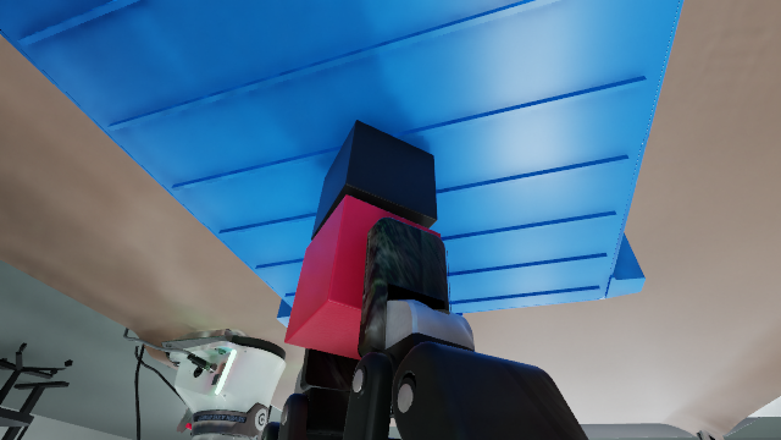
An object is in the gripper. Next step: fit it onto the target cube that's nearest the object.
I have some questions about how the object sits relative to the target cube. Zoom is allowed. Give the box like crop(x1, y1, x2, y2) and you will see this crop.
crop(230, 80, 460, 310)
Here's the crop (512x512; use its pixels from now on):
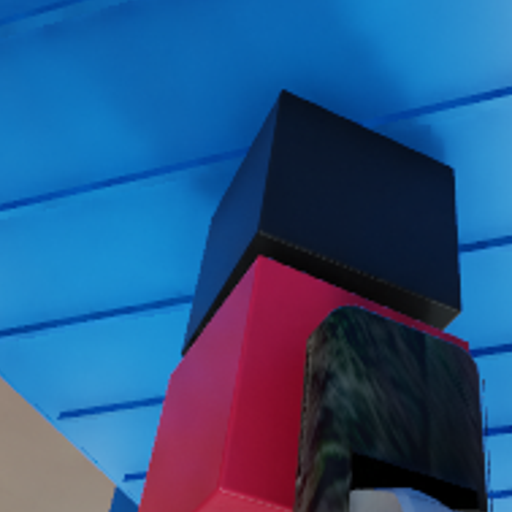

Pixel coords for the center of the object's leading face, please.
x=313, y=358

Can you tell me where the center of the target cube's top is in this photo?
x=315, y=335

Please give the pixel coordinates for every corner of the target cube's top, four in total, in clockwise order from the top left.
x=257, y=229, x=465, y=311, x=359, y=417, x=178, y=358

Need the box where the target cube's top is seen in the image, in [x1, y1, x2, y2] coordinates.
[178, 229, 465, 417]

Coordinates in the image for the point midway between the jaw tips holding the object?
x=306, y=403

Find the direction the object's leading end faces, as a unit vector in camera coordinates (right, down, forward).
[0.05, -0.78, 0.63]

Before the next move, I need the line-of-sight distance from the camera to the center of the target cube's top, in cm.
13.7 cm

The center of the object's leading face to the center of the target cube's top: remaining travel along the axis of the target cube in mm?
6.6 mm

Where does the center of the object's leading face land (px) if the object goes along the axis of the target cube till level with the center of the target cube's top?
x=316, y=326

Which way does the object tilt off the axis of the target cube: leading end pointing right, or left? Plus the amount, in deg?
Right, 0.6 deg

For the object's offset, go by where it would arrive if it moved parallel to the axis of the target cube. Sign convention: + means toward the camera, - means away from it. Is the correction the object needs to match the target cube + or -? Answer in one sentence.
The correction is -.

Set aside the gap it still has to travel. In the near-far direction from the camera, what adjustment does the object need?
Move it farther from the camera.

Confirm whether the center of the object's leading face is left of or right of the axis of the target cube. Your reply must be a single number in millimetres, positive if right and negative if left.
0.1

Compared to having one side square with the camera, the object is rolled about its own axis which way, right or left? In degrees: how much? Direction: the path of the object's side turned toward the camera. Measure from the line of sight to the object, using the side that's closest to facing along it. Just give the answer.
Right, 24.3 deg

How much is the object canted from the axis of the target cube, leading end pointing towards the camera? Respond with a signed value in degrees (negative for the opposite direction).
1.5

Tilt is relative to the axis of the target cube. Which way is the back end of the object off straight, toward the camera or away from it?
Away from the camera, by 1.5°.
